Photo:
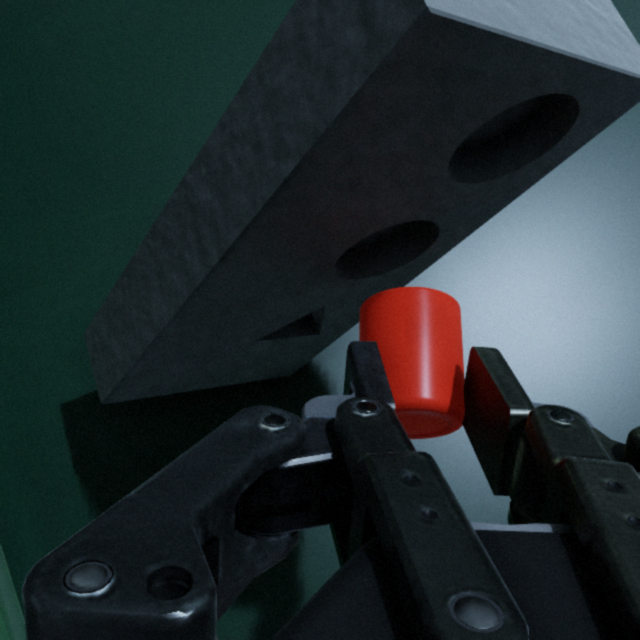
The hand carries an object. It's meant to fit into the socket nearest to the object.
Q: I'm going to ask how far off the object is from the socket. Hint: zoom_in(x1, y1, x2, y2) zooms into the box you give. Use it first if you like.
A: zoom_in(290, 160, 600, 470)
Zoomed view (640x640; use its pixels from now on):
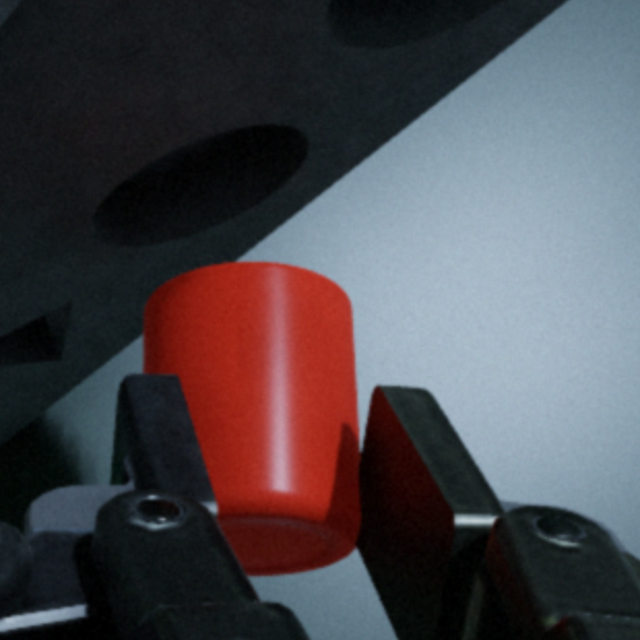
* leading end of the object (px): (246, 310)
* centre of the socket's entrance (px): (200, 189)
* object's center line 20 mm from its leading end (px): (250, 440)
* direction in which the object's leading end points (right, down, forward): [0.04, -0.89, 0.45]
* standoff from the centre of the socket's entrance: 19.7 mm
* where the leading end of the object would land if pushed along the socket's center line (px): (196, 192)

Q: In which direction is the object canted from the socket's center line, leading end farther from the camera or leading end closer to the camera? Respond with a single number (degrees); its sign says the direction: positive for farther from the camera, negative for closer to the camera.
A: 13
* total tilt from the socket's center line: 23°
